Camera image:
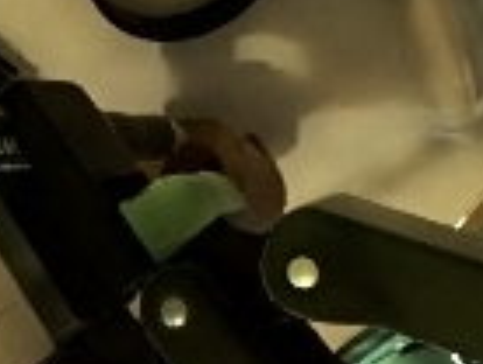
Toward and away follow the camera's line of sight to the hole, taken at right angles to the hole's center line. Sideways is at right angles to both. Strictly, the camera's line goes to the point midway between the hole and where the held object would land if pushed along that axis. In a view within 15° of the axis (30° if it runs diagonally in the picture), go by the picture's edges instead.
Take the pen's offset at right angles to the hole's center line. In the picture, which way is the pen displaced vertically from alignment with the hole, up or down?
Up
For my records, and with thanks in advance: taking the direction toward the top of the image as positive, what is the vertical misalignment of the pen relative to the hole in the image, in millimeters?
+7.3 mm
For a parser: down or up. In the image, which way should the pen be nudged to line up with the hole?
down
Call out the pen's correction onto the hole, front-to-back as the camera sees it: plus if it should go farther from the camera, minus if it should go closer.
-5.4 mm
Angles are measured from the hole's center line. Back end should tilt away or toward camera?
away
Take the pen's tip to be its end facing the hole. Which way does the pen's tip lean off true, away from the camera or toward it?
Away
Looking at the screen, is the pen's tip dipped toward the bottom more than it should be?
No
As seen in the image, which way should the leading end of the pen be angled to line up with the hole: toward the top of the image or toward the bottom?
bottom
